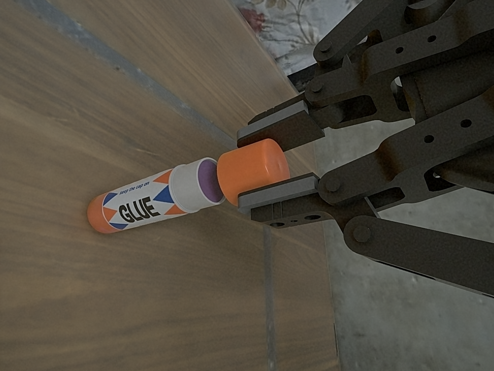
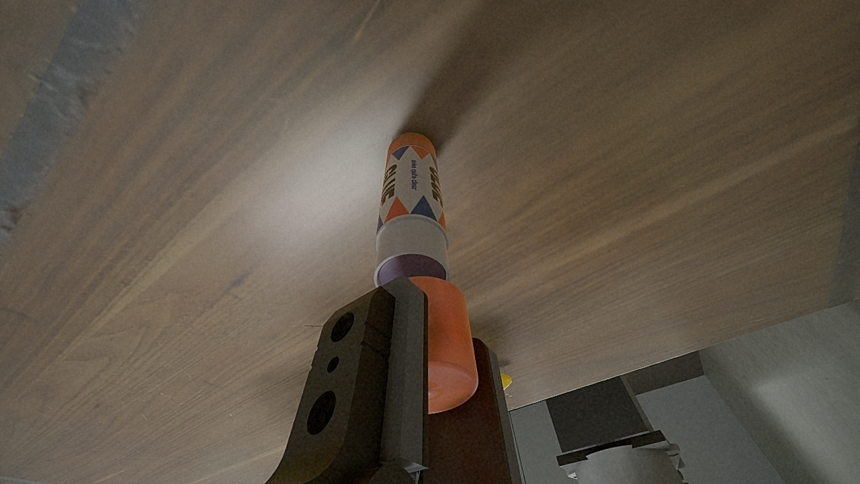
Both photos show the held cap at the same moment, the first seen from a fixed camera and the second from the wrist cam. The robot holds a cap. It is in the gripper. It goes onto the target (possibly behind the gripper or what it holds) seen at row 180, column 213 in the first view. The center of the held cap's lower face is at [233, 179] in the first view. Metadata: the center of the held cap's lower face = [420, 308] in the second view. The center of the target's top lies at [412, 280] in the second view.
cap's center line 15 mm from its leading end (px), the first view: [259, 171]
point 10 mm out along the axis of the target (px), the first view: [229, 175]
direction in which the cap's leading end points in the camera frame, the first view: [-0.84, 0.24, 0.48]
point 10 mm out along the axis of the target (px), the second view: [412, 304]
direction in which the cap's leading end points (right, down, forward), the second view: [-0.05, -0.61, 0.79]
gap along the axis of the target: 11.4 mm
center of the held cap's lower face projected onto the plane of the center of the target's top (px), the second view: [419, 280]
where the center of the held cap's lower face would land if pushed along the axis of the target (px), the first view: [215, 184]
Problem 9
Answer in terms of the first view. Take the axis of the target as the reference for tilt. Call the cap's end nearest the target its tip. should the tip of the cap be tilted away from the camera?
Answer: yes
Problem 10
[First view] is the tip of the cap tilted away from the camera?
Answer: no
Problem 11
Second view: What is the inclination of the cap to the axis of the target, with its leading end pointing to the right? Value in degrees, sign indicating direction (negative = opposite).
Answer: 0
